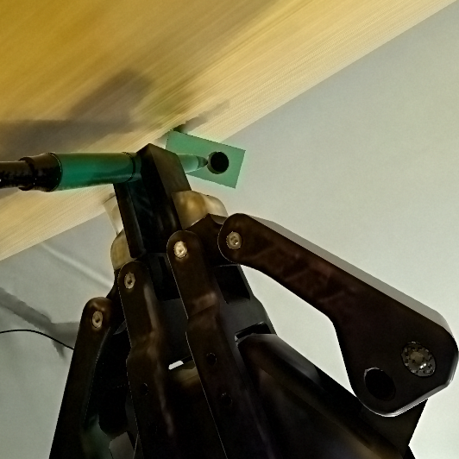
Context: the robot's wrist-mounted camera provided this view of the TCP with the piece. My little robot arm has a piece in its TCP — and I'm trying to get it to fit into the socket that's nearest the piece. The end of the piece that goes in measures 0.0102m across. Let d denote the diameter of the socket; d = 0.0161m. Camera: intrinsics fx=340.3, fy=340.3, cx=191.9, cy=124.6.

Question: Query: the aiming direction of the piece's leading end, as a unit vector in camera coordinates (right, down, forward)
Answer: [0.41, 0.07, 0.91]
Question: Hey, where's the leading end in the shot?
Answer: (205, 161)
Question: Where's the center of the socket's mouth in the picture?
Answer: (217, 162)
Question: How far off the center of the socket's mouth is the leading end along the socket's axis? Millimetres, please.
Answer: Unclear when looking along the axis: probably 12 to 37 mm. A look from the side would settle it.
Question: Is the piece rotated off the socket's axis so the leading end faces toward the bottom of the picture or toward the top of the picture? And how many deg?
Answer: 0°
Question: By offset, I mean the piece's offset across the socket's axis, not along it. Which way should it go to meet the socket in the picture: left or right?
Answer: Right
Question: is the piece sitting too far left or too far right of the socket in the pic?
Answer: too far left
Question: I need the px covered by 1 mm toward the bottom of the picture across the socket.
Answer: 1.4
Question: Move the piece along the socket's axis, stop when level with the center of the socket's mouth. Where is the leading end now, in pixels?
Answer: (210, 160)
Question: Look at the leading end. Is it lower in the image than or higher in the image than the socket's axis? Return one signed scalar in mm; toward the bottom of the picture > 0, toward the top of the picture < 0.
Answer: -1
